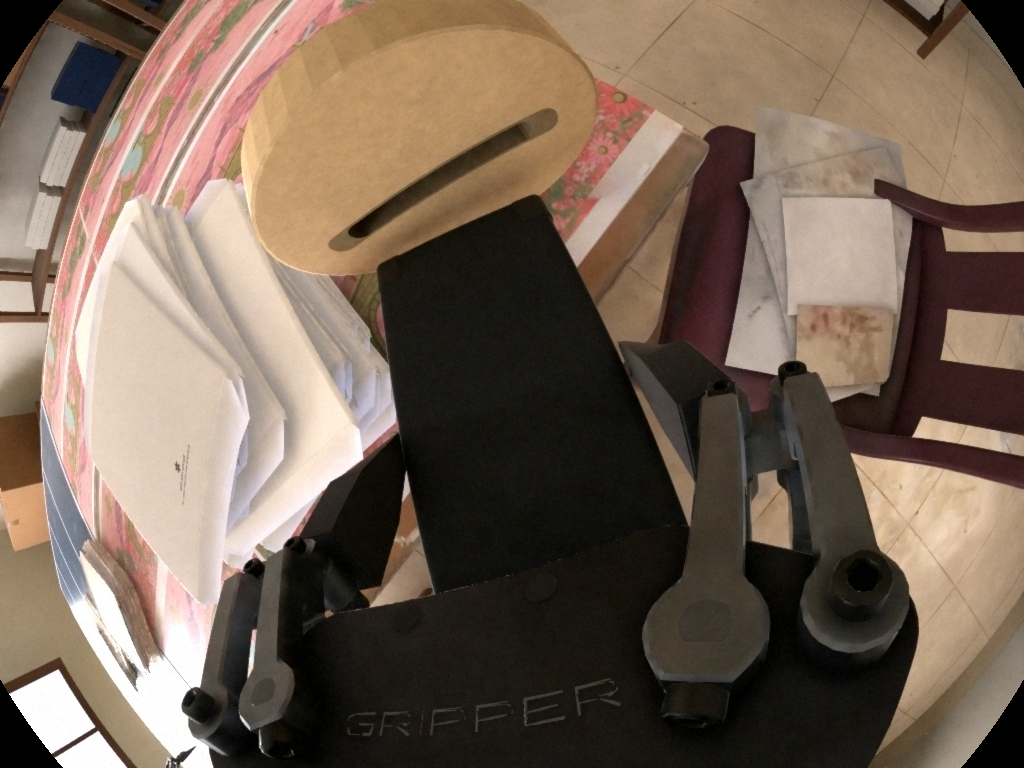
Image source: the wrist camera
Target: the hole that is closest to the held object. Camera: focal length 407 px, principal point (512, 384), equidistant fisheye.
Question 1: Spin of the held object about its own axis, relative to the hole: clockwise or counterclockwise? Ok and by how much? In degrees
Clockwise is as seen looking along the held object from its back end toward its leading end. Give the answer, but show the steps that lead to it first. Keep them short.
Across its leading end, its midline runs from (380, 268) to (537, 196)
Matched to the hole, that would run from (385, 273) to (534, 189)
So it's rolled about 6° clockwise
=> 6 degrees clockwise

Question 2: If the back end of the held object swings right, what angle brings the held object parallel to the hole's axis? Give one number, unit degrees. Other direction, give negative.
+6

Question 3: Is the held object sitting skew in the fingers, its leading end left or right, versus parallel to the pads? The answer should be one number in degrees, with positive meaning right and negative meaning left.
+1

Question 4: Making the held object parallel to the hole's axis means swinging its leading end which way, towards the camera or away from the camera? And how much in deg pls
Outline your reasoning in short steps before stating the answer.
If it were straight, the held object would be seen about 65° from end-on
It's seen about 41° from end-on
Its back end leans 65 - 41 = 24° towards the camera, so its leading end points away from the camera
=> 24 degrees towards

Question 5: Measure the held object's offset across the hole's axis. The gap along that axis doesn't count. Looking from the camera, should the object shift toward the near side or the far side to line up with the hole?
Near side

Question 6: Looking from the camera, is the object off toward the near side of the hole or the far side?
Far side
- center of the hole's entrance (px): (436, 179)
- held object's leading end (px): (455, 231)
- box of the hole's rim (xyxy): [342, 117, 536, 240]
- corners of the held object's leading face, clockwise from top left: (375, 263), (535, 190), (539, 203), (384, 273)
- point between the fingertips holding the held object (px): (505, 391)
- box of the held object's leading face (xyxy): [375, 190, 539, 273]
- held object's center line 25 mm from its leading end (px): (467, 270)
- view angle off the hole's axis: 57 degrees
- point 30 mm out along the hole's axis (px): (467, 242)
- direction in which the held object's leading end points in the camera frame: [-0.27, -0.86, 0.43]
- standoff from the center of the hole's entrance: 9.4 mm
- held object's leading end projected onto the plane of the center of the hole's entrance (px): (447, 214)
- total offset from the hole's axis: 31.2 mm
